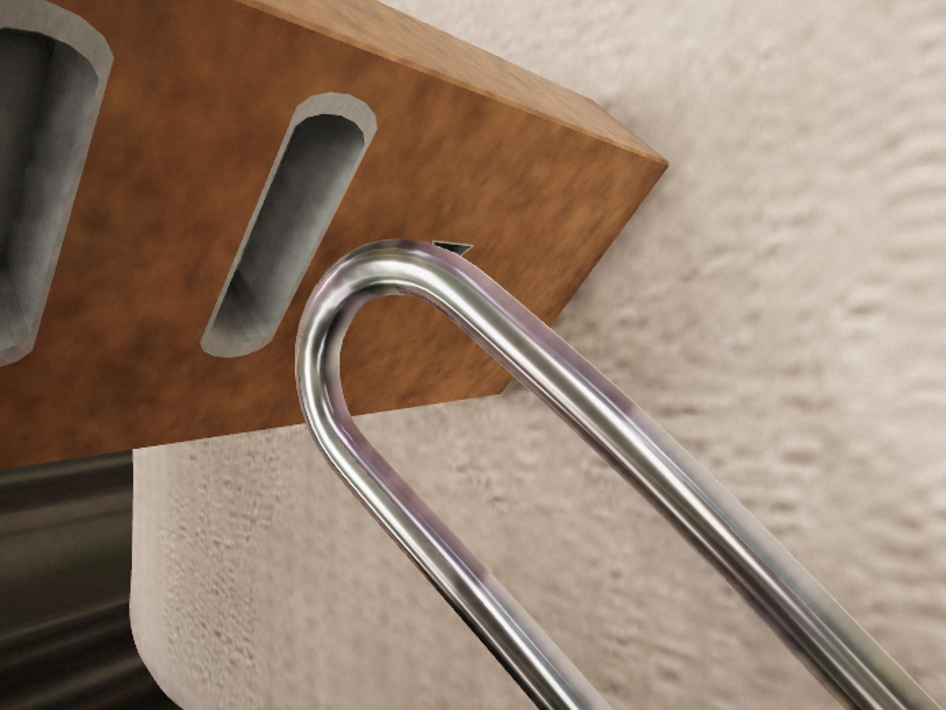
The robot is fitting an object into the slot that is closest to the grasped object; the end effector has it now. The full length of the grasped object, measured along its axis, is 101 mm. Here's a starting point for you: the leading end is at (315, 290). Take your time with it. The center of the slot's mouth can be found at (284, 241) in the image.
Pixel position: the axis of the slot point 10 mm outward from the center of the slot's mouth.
(318, 293)
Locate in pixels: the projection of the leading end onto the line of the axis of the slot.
(328, 310)
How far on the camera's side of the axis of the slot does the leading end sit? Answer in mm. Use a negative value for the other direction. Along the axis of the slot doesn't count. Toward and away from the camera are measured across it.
4.2
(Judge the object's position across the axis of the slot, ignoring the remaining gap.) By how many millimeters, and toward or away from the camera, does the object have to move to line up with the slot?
4.2 mm away from the camera.
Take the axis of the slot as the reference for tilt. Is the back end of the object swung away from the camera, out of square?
Yes
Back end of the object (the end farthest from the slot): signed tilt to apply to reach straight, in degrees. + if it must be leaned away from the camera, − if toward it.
-12°
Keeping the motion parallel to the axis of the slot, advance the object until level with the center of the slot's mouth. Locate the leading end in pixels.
(269, 220)
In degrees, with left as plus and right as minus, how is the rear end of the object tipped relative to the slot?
-9°
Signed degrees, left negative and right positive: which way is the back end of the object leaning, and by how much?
+9°
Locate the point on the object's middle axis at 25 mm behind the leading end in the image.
(469, 457)
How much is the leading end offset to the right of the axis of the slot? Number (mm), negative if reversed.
-0.1
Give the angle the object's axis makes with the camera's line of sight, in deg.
62
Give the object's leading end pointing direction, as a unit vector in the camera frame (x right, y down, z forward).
[-0.69, -0.67, 0.26]
